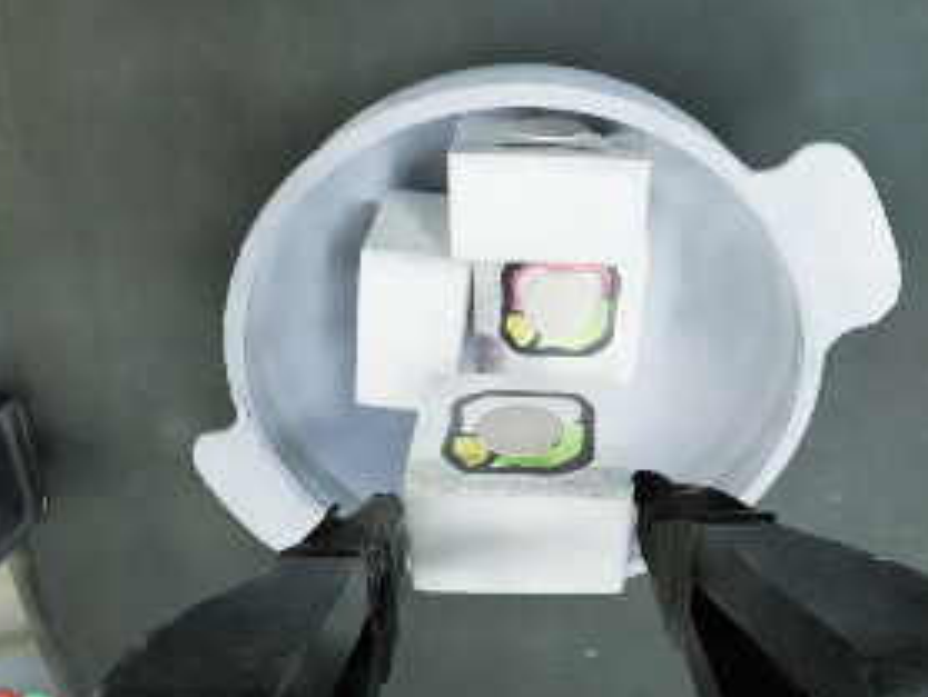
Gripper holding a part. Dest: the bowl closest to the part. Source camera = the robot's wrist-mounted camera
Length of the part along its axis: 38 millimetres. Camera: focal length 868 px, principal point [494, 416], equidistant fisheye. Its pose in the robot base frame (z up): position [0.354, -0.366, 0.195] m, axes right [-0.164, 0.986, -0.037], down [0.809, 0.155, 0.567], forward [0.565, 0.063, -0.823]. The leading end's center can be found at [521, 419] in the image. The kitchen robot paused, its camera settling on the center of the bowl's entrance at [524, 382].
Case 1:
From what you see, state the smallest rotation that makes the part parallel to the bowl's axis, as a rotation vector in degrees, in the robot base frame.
[-1, 1, 0]
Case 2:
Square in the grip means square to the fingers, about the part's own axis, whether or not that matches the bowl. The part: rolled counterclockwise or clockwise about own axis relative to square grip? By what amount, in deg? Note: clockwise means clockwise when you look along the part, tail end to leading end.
0°
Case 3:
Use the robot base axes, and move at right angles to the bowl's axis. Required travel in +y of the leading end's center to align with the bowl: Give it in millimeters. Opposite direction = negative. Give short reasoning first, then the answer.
Move right ≈ 0.4 mm, along [-0.17, 0.99, 0.00]
Move away from the camera ≈ -7.9 mm, along [0.99, 0.17, 0.00]
y: 0.4 × 0.99 + -7.9 × 0.17 = -0.9 mm
Final answer: -0.9
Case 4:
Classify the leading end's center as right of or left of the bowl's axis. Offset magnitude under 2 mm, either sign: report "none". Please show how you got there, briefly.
Leading end at [521, 419], bowl at [524, 382]
Gap along the axis ≈ 1.6 mm
Pushed straight in, it lands at [521, 415]
Its miss has a component of 2.1 px left
Scale that way ≈ 5.04 px/mm
Offset = 2.1 / 5.04 = 0.4 mm
Final answer: none
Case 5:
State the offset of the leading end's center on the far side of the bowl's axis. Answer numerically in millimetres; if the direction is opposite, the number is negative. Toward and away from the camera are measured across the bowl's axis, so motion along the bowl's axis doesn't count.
7.9
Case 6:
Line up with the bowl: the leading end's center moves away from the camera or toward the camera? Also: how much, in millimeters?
toward, 7.9 mm
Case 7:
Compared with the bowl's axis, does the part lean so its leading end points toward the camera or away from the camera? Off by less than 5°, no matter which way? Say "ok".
ok
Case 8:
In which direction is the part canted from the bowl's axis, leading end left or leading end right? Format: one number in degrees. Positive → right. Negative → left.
0
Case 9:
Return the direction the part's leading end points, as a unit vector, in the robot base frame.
[0.01, 0.01, -1.00]
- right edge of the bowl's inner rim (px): [800, 387]
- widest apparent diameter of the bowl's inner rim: 557 px
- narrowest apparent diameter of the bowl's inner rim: 471 px
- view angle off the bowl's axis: 32°
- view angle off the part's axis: 34°
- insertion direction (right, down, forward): [0.04, -0.57, 0.82]
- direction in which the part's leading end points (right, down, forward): [0.04, -0.56, 0.83]
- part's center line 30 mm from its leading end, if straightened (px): [519, 519]
